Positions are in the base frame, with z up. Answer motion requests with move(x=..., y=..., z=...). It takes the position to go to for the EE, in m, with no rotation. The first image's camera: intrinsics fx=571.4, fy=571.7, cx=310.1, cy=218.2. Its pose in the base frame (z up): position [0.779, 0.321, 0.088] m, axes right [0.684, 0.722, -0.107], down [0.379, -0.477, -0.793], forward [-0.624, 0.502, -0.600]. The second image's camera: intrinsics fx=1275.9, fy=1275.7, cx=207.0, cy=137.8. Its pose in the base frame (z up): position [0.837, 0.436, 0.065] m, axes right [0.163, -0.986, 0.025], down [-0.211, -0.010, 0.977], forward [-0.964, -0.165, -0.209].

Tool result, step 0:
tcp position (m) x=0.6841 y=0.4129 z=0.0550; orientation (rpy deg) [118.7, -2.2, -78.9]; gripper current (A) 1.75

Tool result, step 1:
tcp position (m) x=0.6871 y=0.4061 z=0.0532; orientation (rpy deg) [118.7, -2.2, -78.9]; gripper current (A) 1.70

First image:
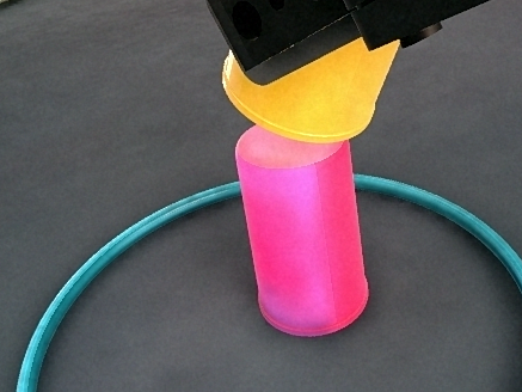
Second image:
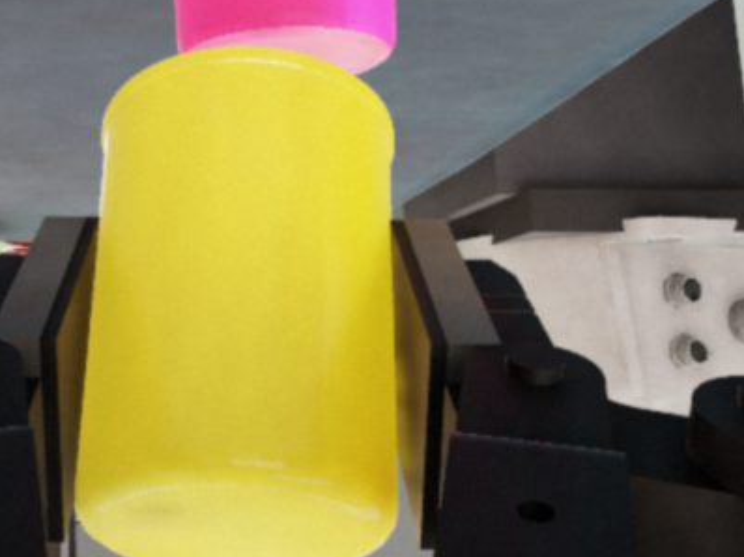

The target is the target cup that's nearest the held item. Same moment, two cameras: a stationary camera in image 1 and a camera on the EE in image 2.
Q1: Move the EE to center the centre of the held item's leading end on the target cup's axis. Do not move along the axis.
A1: move(x=0.6880, y=0.4007, z=0.0532)

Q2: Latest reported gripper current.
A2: 1.70 A

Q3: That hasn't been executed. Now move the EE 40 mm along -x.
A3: move(x=0.6471, y=0.4061, z=0.0532)
